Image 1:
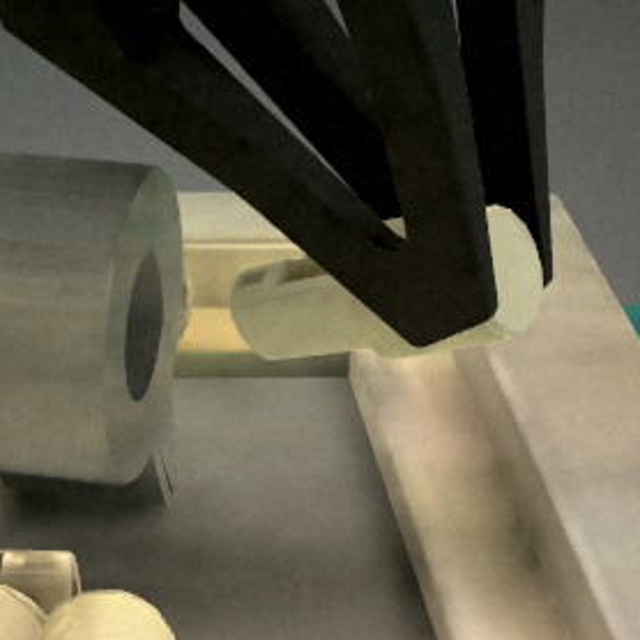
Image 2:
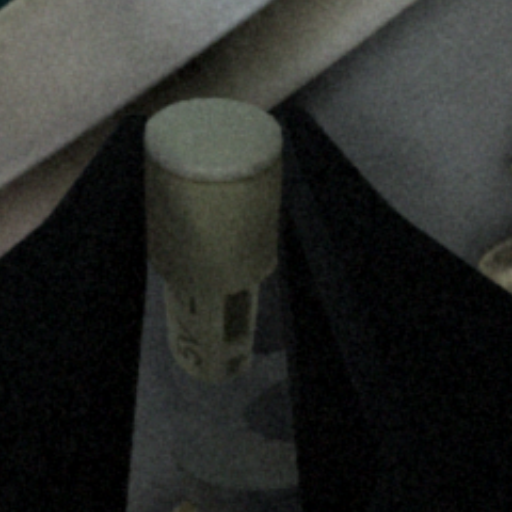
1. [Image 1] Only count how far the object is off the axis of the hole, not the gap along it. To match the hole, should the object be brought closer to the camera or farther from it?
Closer
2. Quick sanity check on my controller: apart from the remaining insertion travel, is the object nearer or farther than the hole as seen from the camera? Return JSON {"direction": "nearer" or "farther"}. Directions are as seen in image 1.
{"direction": "farther"}
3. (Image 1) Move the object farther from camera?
No
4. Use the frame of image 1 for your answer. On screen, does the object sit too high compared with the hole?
Yes
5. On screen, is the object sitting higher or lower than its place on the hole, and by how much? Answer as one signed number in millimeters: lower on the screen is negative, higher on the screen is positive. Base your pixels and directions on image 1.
+3.2 mm
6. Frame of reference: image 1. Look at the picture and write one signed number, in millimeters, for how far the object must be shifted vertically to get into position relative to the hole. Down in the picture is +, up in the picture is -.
+3.2 mm
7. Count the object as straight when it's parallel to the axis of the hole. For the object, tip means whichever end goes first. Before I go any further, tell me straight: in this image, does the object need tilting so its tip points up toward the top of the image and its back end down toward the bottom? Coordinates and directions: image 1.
Yes
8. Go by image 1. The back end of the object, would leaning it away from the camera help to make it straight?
Yes
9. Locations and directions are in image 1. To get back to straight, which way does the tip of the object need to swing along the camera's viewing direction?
Toward the camera
